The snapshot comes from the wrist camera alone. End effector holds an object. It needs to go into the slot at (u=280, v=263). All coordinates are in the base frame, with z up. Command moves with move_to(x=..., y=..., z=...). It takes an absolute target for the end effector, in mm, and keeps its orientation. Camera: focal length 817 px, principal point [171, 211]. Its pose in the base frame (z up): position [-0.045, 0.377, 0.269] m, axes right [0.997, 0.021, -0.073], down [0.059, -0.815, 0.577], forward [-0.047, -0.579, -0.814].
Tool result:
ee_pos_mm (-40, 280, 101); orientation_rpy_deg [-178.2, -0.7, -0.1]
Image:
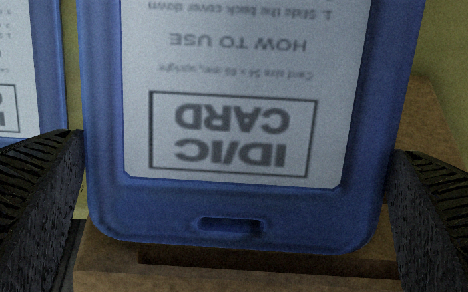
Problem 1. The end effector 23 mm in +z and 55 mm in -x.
move_to(x=-95, y=280, z=124)
